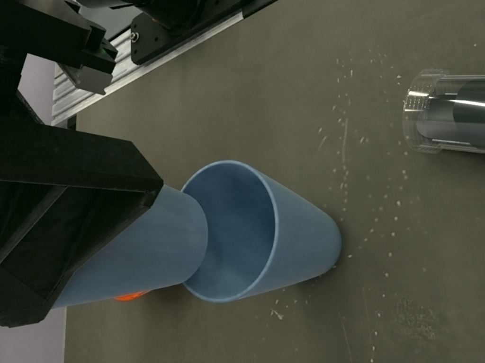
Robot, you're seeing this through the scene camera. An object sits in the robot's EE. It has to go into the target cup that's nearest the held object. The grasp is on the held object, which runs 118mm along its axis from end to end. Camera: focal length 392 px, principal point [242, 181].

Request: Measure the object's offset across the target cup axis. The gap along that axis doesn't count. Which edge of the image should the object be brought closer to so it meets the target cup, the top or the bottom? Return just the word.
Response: top

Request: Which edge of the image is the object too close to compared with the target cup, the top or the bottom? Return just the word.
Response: bottom

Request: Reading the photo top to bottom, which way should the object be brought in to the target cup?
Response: Toward the top

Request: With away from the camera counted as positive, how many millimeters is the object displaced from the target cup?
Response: 20.4 mm

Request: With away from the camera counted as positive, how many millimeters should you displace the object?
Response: -20.4 mm

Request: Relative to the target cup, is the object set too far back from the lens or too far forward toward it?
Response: Too far back from the lens, 20.4 mm.
